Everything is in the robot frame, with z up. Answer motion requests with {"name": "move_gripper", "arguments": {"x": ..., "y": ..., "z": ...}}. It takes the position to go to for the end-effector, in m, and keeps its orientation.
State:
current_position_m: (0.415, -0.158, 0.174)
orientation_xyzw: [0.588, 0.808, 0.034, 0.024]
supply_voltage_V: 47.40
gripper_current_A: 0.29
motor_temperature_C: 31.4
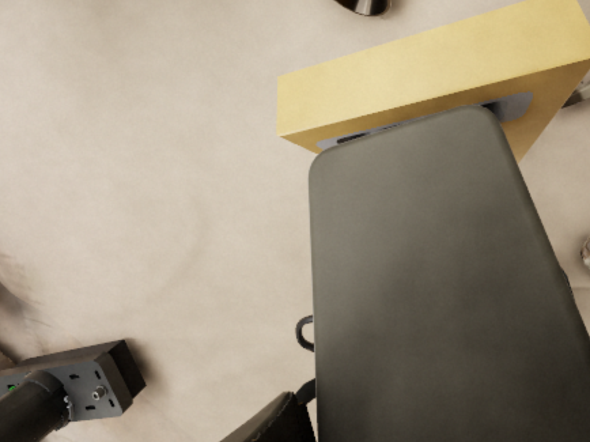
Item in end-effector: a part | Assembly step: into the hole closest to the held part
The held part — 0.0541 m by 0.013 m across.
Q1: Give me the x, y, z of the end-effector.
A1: (0.415, -0.158, 0.174)
